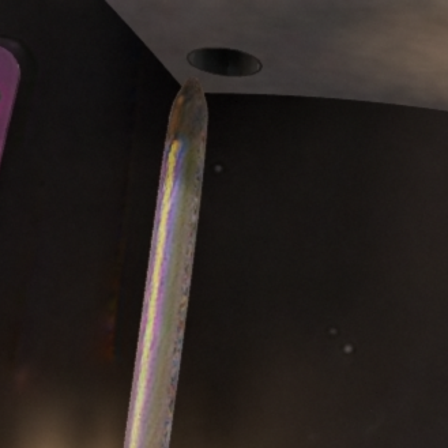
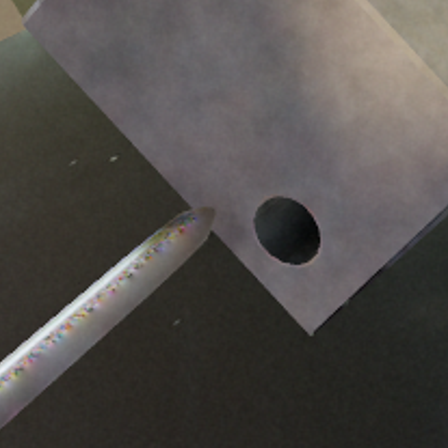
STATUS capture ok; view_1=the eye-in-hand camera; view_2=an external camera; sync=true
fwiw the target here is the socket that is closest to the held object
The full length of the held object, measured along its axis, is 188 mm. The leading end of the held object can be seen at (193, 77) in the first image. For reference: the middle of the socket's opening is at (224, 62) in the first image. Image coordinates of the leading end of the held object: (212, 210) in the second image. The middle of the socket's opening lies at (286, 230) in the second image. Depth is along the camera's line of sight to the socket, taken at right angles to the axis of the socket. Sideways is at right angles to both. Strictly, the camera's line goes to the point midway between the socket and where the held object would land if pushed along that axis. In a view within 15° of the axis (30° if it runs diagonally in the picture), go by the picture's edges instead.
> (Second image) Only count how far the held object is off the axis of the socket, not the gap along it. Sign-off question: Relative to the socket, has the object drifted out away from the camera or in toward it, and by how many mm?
Out away from the camera, 2 mm
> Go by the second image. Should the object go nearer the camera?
Yes
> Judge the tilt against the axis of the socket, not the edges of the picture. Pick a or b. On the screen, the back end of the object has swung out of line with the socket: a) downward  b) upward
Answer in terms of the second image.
a
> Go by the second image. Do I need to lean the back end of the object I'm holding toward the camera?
Yes.
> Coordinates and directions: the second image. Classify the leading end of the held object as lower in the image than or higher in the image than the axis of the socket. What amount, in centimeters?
Higher, 0.6 cm
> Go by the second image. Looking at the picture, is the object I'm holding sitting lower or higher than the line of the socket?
higher
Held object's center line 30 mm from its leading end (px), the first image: (154, 354)
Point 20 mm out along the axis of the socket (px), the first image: (207, 227)
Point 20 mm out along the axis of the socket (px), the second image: (178, 320)
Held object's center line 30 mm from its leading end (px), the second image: (36, 360)
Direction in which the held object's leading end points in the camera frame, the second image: [0.48, -0.46, 0.75]
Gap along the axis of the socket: 0.5 cm
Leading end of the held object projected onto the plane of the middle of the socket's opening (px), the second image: (238, 190)
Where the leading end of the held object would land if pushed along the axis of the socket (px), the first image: (197, 37)
